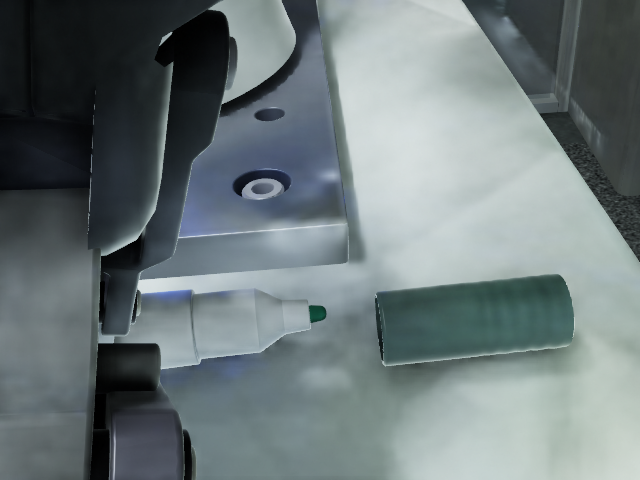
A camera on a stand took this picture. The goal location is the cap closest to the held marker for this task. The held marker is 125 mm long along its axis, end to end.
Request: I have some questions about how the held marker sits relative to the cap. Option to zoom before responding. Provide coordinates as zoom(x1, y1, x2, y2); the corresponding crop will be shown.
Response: zoom(230, 190, 460, 420)
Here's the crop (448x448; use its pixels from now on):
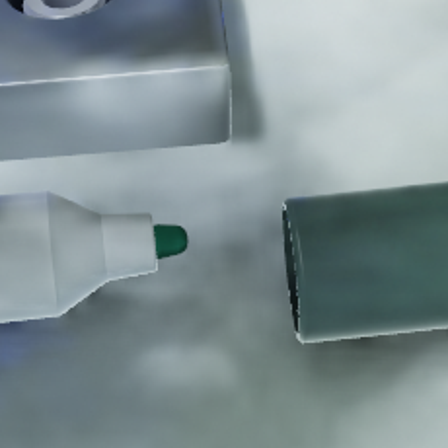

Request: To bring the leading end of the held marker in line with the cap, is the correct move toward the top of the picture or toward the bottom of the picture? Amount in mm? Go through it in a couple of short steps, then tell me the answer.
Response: Leading end at (187, 238), cap at (290, 270)
Gap along the axis ≈ 11.7 mm
Pushed straight in, it lands at (284, 228)
Its miss has a component of 42.5 px toward the top of the picture
Scale that way ≈ 8.49 px/mm
Offset = 42.5 / 8.49 = 5.0 mm
Answer: Down, 5.0 mm

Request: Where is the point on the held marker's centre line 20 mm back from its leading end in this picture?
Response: (20, 256)

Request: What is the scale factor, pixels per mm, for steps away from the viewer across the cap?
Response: 0.6

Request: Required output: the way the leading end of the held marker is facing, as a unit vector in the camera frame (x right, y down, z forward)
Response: [0.99, -0.10, 0.06]

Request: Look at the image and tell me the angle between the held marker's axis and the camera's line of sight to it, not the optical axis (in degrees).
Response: 87°

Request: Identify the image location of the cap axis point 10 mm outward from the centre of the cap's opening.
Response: (206, 279)

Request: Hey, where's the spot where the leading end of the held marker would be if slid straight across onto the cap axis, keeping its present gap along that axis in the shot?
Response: (192, 280)

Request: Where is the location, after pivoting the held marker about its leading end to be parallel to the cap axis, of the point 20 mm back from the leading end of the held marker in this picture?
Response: (21, 255)
